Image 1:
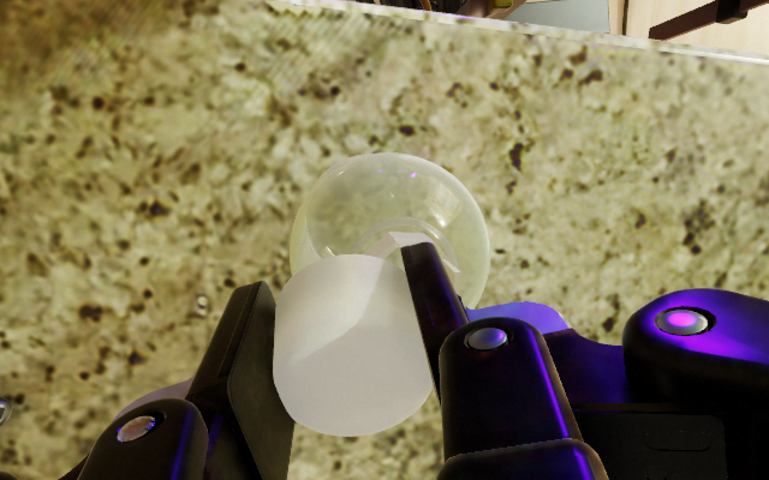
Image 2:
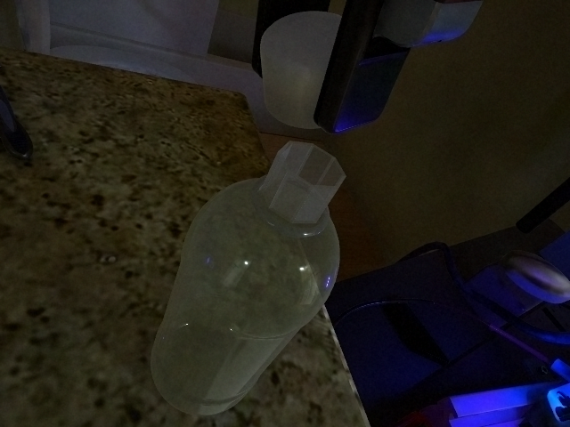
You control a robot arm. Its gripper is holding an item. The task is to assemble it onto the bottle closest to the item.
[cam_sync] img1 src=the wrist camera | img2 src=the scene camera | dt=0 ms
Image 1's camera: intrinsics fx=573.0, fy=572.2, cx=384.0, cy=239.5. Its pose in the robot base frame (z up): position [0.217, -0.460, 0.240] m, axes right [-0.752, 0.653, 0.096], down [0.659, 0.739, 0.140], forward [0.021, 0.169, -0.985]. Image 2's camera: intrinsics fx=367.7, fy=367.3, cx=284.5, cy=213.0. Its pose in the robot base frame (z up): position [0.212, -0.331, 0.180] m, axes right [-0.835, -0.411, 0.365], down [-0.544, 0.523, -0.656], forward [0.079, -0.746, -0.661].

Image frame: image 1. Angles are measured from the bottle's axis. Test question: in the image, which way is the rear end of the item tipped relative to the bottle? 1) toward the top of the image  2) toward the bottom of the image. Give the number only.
2
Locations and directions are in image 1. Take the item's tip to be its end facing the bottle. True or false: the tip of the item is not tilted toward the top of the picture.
False
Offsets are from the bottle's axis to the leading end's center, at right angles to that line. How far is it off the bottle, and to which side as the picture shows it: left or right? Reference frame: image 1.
14.3 mm to the left
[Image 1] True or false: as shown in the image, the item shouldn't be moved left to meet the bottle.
True
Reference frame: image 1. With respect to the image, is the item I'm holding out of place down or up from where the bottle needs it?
down
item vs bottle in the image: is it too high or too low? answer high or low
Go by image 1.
low
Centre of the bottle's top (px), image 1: [412, 289]
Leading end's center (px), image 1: [349, 312]
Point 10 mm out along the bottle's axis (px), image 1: [419, 300]
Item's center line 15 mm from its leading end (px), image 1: [354, 370]
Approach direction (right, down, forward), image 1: [-0.10, -0.14, 0.99]
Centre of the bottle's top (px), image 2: [312, 164]
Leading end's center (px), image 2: [311, 96]
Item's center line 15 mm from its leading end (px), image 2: [311, 50]
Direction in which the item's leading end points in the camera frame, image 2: [0.05, 0.56, 0.83]
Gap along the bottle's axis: 14.1 mm
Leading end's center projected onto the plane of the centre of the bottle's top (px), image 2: [293, 134]
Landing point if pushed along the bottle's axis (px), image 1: [347, 295]
